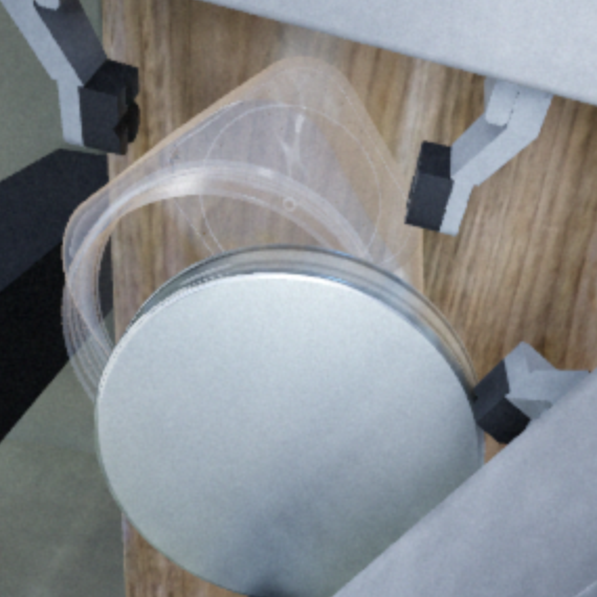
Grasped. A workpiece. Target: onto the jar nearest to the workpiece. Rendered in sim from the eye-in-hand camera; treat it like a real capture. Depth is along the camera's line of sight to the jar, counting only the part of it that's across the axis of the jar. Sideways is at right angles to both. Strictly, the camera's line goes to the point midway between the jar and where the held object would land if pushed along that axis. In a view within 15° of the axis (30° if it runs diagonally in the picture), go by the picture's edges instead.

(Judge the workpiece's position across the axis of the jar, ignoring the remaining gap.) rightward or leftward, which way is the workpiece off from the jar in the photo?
rightward
